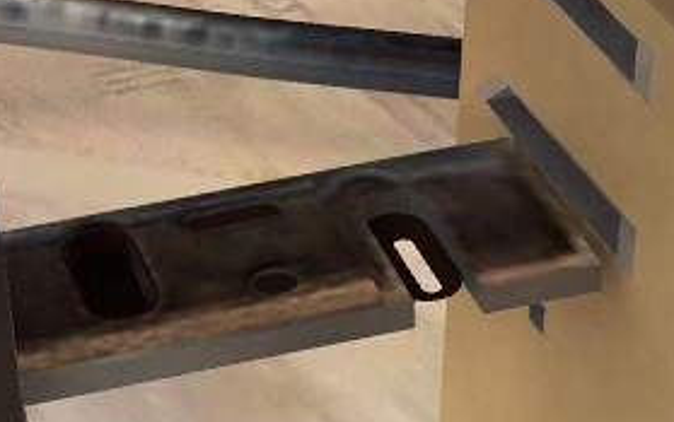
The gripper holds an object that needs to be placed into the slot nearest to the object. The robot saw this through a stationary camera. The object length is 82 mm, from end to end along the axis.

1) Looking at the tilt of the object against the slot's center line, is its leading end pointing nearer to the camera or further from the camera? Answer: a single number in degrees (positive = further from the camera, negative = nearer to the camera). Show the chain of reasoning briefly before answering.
Leading end at [544, 198]
30 mm back along its center line: [225, 261]
If it were straight, that would be at [230, 254]
The difference has a component of 7.6 px further from the camera
At about 3.2 px/mm, that's 7.6 / 3.2 = 2.4 mm
Its tail end leans asin(2.4 / 30) = 5° that way, so its leading end points nearer to the camera
Answer: -5
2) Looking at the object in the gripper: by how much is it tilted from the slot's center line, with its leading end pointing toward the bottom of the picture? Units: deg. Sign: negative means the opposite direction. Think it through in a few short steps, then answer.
Leading end at [544, 198]
30 mm back along its center line: [225, 261]
If it were straight, that would be at [230, 254]
The difference has a component of 6.7 px toward the bottom of the picture
At about 11.39 px/mm, that's 6.7 / 11.39 = 0.6 mm
Its tail end leans asin(0.6 / 30) = 1° that way, so its leading end points toward the top of the picture
Answer: -1
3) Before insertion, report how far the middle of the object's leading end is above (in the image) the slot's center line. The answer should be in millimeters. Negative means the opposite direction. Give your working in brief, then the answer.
Leading end at [544, 198], slot at [549, 155]
Gap along the axis ≈ 1.3 mm
Pushed straight in, it lands at [557, 195]
Its miss has a component of 40.7 px toward the bottom of the picture
Scale that way ≈ 11.06 px/mm
Offset = 40.7 / 11.06 = 3.7 mm
Answer: -3.7
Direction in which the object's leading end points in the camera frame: [0.97, -0.17, 0.18]
